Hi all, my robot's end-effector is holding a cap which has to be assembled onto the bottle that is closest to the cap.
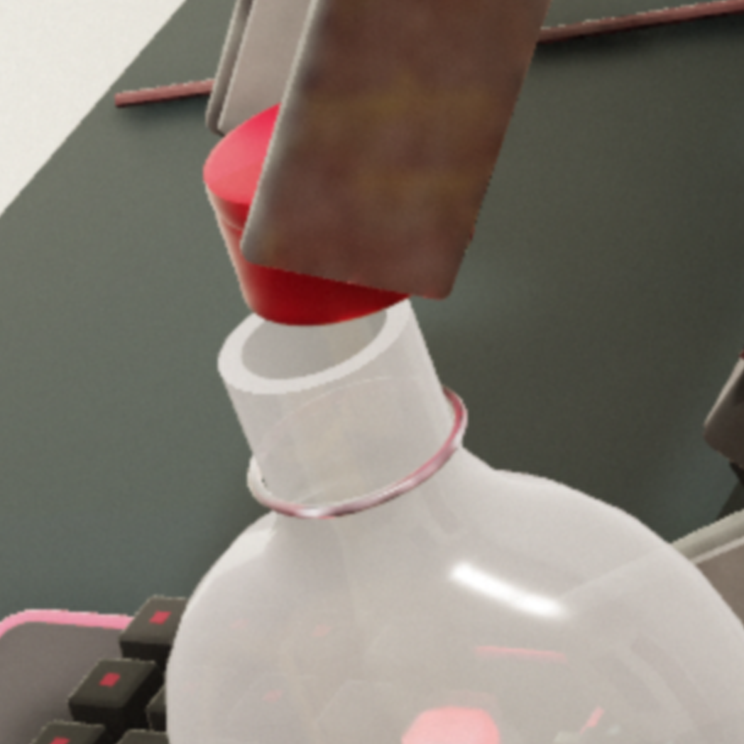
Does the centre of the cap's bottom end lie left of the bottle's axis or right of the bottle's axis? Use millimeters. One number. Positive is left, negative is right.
-8.6
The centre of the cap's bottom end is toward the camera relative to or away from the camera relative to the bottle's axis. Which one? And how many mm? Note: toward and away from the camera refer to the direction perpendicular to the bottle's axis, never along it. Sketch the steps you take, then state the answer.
Bottom at x=358, y=258, bottle at x=313, y=334
Gap along the axis ≈ 2.2 mm
Pushed straight on, it lands at x=363, y=273
Its miss has a component of 39.4 px away from the camera
Scale that way ≈ 3.83 px/mm
Offset = 39.4 / 3.83 = 10.3 mm
Answer: away, 10.3 mm
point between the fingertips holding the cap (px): x=323, y=203
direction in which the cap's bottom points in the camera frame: [0.34, 0.81, 0.48]
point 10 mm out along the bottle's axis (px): x=287, y=267
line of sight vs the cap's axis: 63°
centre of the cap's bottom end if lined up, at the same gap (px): x=308, y=320
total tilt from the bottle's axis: 1°
